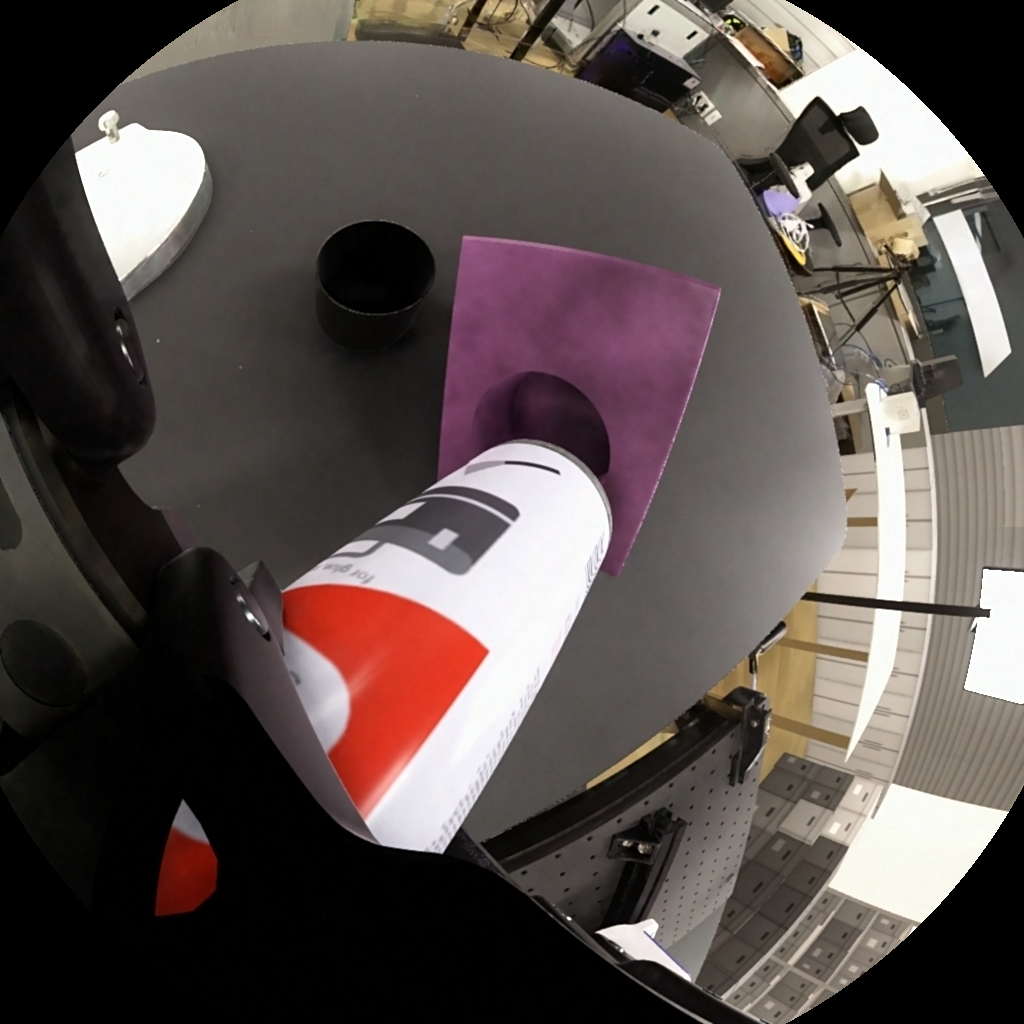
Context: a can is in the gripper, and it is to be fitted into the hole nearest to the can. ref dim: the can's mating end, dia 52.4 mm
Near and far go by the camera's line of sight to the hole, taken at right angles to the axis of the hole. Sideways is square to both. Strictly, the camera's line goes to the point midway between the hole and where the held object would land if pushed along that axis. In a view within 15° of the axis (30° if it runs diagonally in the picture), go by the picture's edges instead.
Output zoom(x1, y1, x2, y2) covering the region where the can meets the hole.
zoom(340, 190, 860, 710)
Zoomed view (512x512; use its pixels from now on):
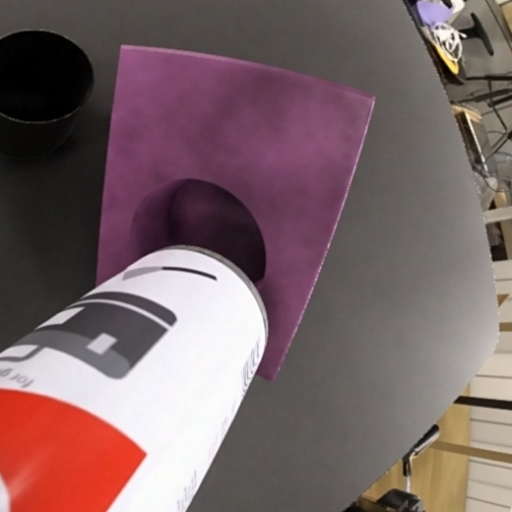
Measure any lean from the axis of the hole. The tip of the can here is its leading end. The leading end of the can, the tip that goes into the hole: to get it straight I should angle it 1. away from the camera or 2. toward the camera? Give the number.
2
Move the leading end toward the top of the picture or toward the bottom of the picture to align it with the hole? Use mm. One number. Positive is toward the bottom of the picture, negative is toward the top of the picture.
-16.8
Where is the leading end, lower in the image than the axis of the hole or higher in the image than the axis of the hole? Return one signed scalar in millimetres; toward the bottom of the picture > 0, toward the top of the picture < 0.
+16.8
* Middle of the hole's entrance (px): (193, 253)
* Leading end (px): (191, 320)
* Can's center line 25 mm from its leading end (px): (158, 358)
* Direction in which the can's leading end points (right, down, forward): [0.42, -0.43, 0.80]
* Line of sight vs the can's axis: 35°
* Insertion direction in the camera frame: [0.47, -0.45, 0.76]
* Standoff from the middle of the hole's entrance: 18.1 mm
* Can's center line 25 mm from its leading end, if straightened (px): (154, 360)
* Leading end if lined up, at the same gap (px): (169, 270)
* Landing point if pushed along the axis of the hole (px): (212, 298)
